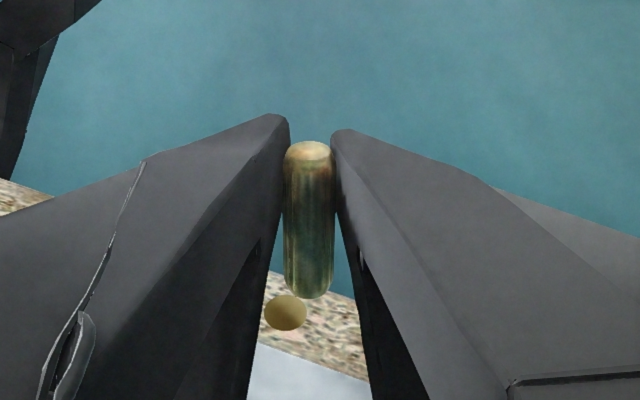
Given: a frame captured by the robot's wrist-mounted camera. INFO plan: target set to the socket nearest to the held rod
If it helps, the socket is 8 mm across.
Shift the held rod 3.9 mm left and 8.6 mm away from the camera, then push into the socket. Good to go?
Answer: Not yet. Swing the held rod's upper end 15° toward the camera, pivoting on its bottom. Then make that move, and slide it straight in.

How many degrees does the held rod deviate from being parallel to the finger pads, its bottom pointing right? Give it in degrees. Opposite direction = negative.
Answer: 0

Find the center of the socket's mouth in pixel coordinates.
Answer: [285, 312]

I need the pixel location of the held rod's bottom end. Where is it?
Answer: [308, 288]

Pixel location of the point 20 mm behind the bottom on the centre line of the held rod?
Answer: [309, 178]

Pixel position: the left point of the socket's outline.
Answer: [263, 312]

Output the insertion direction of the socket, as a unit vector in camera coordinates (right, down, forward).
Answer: [-0.03, 0.68, 0.73]

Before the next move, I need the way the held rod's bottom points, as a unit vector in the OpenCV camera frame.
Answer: [-0.01, 0.85, 0.53]

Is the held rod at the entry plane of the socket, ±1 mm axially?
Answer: no

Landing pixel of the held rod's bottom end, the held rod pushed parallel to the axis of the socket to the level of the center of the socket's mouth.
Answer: [306, 353]
